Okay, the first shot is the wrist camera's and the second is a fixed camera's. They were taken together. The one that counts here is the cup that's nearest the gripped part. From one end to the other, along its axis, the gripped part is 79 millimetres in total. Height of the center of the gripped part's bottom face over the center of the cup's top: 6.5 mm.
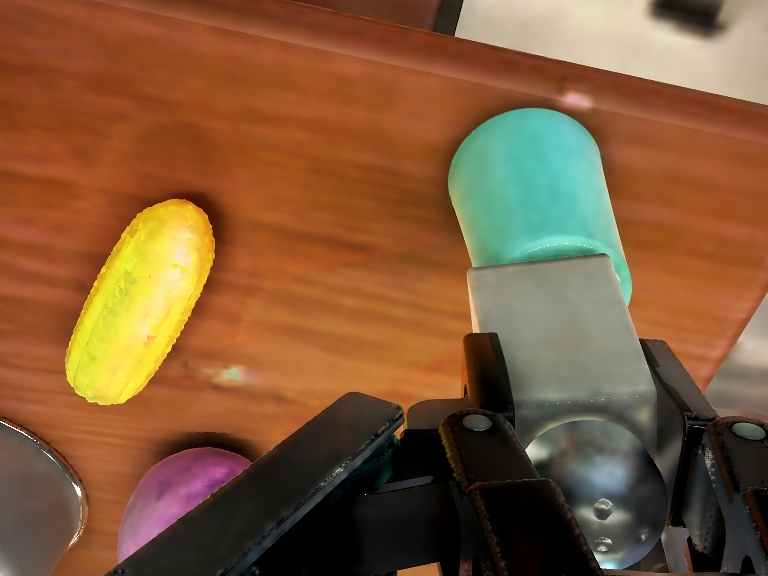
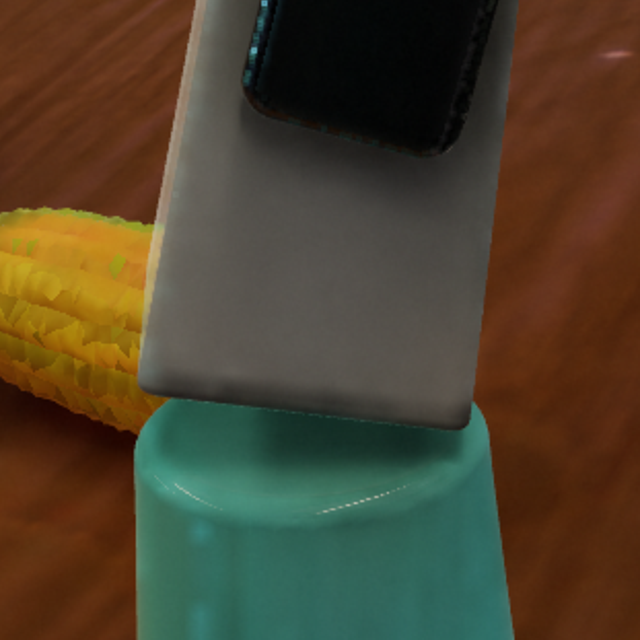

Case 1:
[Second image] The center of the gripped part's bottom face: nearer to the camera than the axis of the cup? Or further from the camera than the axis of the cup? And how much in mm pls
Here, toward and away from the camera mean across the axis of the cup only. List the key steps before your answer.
The second image: leading end at [300, 349], cup at [309, 425]
The first image: leading end at [540, 320], cup at [558, 301]
Let g be the gap along the axis, d the offset away from the second image's camera, and s the offset to the right in the second image
s ≈ -0.4 mm
In the second image it looks 8.3 mm out along the axis: 0.9 g + 0.45 d = 8.3
In the first image it looks -5.6 mm across the axis (right is positive): -0.98 d + 0.17 s = -5.6
Solving: g = 6.4 mm, d = 5.6 mm
Answer: 5.6 mm further
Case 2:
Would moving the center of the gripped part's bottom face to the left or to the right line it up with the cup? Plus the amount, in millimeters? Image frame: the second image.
0.4 mm right
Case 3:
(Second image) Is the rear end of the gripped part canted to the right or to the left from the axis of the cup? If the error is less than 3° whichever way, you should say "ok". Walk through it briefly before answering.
Leading end at [300, 349]
20 mm back along its center line: [326, 177]
If it were straight, that would be at [287, 177]
The difference has a component of 38.2 px to the right
At about 9.49 px/mm, that's 38.2 / 9.49 = 4.0 mm
Its rear end leans asin(4.0 / 20) = 12° that way, so its leading end points to the left
Answer: Right
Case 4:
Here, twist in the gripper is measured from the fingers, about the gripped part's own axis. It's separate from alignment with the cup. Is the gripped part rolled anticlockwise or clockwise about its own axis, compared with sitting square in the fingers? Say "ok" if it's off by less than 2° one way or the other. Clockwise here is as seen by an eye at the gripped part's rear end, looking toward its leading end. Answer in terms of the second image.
Anticlockwise
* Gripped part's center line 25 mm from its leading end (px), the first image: [555, 372]
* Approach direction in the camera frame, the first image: [0.01, -0.59, 0.81]
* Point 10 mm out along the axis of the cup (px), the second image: [303, 341]
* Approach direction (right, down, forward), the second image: [0.08, 0.89, 0.45]
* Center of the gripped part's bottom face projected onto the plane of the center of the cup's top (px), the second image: [303, 403]
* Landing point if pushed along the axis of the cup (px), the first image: [537, 305]
